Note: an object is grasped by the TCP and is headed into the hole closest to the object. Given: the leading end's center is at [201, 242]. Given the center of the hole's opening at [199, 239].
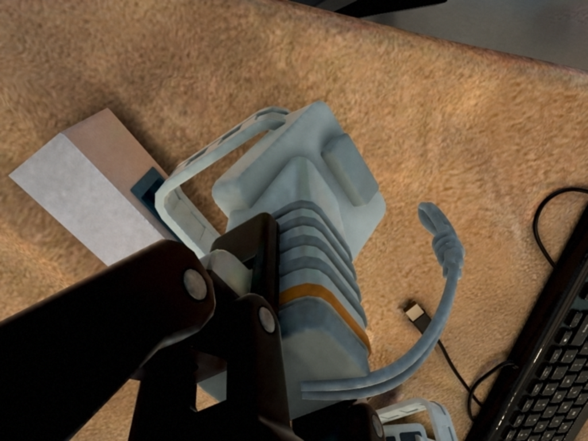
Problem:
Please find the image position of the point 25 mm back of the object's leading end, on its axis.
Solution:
[239, 220]

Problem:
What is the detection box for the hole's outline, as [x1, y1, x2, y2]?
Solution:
[140, 176, 245, 300]

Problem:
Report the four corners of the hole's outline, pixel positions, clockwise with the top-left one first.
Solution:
[159, 176], [245, 272], [237, 300], [140, 198]

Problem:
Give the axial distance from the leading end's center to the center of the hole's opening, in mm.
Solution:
6

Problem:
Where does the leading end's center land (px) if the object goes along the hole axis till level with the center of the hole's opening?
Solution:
[192, 248]

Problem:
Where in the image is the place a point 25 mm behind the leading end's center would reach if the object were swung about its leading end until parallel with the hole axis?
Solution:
[239, 221]

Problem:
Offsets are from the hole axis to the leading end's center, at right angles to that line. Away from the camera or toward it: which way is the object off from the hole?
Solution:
toward

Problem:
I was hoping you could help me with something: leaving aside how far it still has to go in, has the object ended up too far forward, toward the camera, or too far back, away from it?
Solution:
forward

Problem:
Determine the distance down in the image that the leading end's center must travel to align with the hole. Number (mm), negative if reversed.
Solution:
-2

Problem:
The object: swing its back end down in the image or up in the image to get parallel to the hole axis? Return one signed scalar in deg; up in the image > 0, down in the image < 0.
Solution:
0

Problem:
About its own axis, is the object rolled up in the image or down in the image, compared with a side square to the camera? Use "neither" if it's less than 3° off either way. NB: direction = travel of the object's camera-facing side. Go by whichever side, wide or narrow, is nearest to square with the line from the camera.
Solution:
down
